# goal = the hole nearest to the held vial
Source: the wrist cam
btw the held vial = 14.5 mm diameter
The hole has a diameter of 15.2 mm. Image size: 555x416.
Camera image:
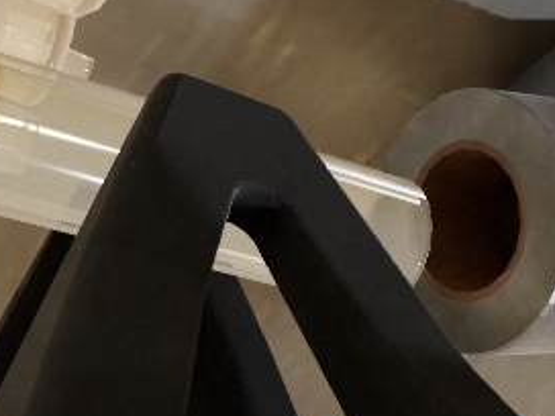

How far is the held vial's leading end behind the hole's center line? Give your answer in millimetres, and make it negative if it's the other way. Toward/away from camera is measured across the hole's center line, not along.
7.3
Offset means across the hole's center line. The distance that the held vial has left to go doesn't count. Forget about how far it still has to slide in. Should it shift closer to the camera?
Yes
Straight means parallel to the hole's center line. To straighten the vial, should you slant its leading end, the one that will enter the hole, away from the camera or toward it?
away
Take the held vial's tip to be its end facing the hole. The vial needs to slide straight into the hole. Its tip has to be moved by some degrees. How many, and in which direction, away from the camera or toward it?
10 degrees, away from the camera.
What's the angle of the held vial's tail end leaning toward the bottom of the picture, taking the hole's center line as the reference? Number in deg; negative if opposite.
-11
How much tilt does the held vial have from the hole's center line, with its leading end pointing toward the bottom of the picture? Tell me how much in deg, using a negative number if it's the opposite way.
11
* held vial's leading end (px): [392, 245]
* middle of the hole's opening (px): [465, 220]
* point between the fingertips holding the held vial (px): [182, 149]
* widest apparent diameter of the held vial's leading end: 134 px
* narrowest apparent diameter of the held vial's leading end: 76 px
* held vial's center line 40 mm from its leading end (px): [53, 150]
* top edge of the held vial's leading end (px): [405, 180]
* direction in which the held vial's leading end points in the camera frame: [0.83, 0.28, 0.49]
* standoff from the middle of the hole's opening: 3.3 mm
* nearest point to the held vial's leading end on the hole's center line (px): [443, 219]
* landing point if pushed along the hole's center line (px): [413, 246]
